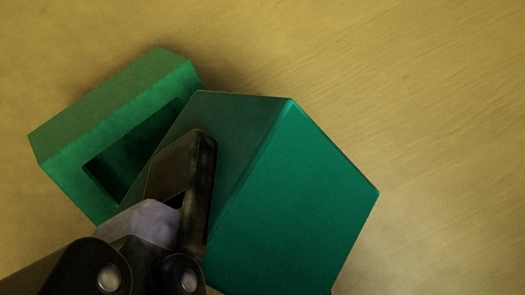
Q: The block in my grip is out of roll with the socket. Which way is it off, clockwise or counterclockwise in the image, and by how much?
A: Counterclockwise, by 16°.
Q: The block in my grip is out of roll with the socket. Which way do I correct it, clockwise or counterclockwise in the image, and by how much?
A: Clockwise, by 16°.
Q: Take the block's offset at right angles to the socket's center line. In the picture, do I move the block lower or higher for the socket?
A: Move it lower in the picture.
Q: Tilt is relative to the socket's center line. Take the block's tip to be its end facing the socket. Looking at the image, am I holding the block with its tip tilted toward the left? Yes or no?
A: Yes
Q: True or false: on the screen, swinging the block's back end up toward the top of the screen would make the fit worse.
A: True
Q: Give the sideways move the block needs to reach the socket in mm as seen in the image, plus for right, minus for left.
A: +1.2 mm
